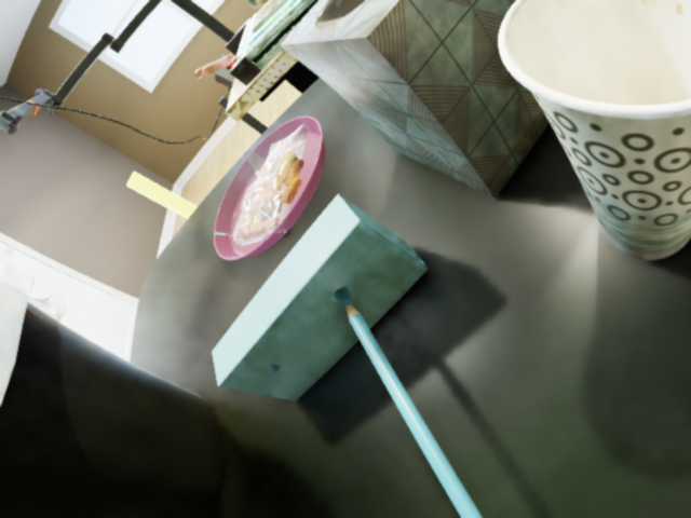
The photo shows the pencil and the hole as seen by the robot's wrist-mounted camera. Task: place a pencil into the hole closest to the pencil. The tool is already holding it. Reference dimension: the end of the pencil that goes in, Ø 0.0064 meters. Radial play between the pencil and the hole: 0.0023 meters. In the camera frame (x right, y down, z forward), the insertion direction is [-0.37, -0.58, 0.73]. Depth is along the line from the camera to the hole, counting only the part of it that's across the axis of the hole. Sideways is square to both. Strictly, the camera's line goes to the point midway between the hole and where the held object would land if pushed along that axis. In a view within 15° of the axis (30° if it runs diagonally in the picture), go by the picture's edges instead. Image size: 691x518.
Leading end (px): (345, 300)
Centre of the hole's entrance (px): (342, 294)
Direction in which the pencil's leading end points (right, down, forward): [-0.37, -0.58, 0.73]
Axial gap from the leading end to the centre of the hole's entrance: 2.5 mm
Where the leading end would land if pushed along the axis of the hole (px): (343, 297)
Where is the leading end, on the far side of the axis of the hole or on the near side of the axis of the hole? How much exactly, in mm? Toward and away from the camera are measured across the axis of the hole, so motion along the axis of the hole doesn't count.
Far side, 2.8 mm
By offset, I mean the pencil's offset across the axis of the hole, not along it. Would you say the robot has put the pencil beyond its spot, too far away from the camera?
Yes
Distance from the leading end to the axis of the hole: 2.8 mm
